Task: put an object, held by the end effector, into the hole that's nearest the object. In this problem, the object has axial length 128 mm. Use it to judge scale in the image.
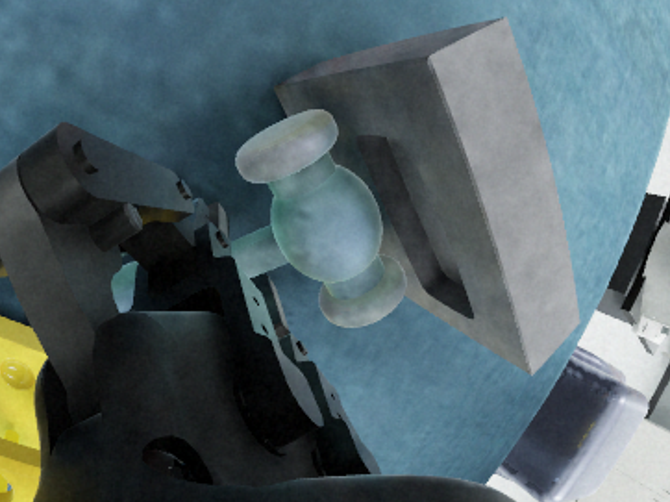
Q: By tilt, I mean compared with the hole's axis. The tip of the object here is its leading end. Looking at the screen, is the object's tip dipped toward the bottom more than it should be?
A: Yes

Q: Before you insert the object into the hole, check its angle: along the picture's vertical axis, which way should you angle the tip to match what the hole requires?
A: Up

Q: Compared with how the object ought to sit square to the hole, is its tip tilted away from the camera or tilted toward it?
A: Toward it

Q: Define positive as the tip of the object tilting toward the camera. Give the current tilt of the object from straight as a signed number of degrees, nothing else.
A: 21

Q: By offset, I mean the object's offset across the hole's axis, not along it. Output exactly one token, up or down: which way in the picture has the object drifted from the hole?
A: up

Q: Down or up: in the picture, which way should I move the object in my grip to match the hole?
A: down

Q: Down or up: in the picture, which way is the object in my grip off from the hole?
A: up
